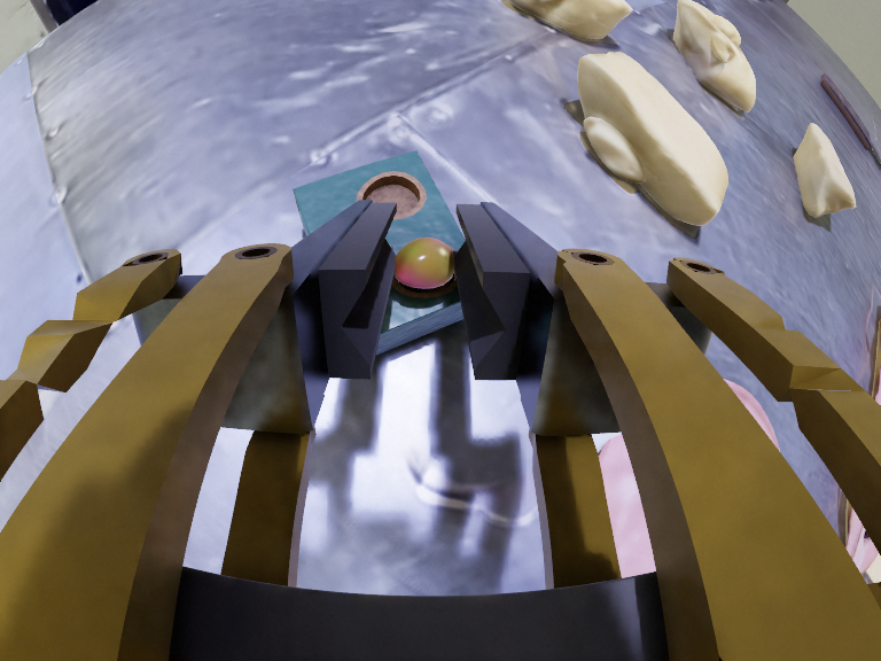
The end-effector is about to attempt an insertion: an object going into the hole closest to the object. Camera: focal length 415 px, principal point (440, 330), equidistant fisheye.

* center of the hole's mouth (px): (426, 269)
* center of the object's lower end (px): (422, 268)
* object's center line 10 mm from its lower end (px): (431, 253)
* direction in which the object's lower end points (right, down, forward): [-0.30, 0.32, 0.90]
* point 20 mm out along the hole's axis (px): (434, 243)
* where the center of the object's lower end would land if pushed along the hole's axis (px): (418, 281)
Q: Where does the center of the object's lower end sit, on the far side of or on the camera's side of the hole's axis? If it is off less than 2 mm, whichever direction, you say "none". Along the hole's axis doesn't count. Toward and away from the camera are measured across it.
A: camera's side
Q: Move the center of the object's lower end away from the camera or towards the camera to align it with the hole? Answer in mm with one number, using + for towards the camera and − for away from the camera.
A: -5
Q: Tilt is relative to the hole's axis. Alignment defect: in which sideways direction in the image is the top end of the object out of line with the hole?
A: Right
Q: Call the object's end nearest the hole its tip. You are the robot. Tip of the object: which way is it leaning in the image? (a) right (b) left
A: b
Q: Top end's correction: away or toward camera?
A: toward
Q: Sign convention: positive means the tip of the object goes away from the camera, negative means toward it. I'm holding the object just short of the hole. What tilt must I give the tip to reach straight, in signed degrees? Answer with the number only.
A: 6
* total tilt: 10°
